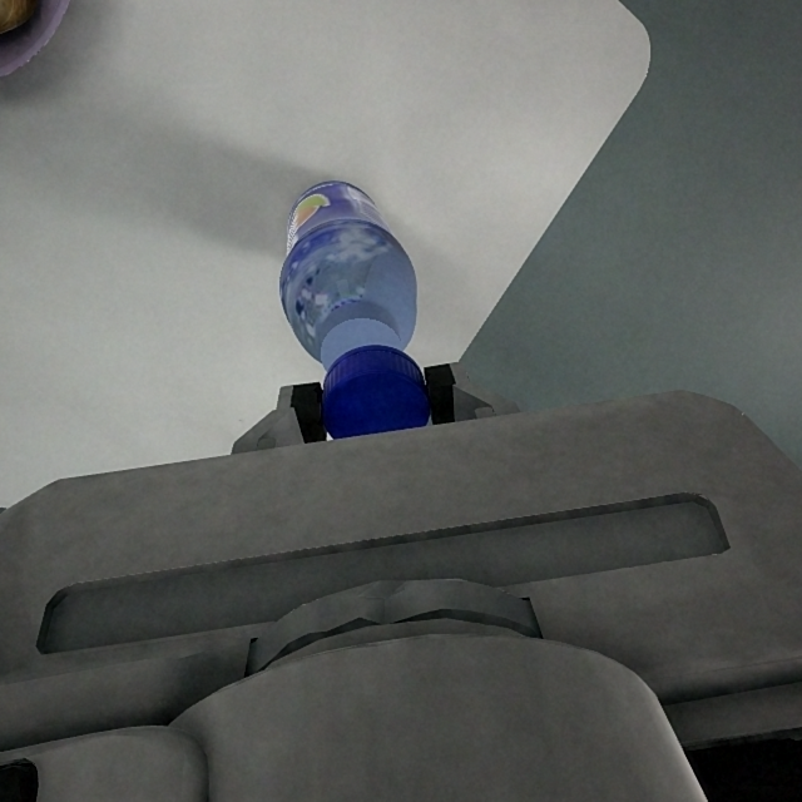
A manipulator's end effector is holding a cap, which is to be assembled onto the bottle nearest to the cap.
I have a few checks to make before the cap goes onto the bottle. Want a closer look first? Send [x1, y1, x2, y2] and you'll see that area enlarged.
[300, 290, 470, 460]
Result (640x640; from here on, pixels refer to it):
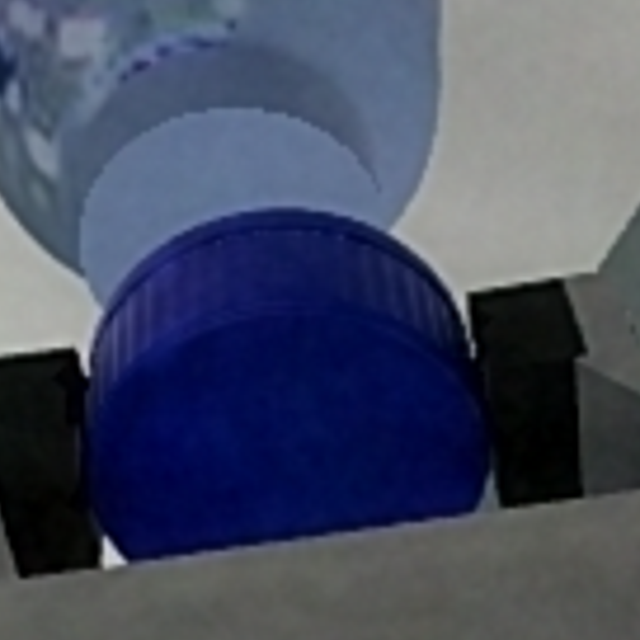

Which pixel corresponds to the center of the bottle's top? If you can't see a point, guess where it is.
x=237, y=247

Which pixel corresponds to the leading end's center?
x=281, y=375

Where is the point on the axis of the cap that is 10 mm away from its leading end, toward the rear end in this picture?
x=287, y=430

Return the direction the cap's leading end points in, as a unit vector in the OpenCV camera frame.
[-0.11, -0.57, 0.81]

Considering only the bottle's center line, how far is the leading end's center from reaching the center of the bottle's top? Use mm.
17.2 mm

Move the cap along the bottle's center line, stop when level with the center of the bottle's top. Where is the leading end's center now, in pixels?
x=264, y=293

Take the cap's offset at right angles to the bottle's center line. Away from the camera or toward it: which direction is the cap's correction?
Toward the camera.

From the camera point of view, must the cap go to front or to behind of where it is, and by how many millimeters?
To front, 6.5 mm
